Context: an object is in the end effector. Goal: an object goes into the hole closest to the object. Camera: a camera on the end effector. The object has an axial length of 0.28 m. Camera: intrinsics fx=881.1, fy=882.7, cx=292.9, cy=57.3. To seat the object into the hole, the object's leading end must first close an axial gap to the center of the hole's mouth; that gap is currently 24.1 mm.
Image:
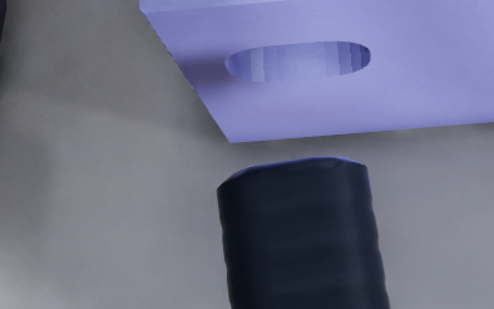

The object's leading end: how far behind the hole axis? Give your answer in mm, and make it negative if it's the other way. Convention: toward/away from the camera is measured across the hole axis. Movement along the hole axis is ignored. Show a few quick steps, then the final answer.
Leading end at (291, 173), hole at (298, 62)
Gap along the axis ≈ 24.1 mm
Pushed straight in, it lands at (283, 54)
Its miss has a component of 9.3 px toward the viewer
Scale that way ≈ 1.55 px/mm
Offset = 9.3 / 1.55 = 6.0 mm
=> -6.0

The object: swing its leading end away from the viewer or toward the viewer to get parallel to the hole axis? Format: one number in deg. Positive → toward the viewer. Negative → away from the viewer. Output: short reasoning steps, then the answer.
If it were straight, the object would be seen about 79° from end-on
It's seen about 75° from end-on
Its rear end leans 79 - 75 = 4° toward the viewer, so its leading end points away from the viewer
=> 4
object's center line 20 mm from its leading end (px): (306, 279)
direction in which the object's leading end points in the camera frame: [-0.14, -0.91, 0.38]
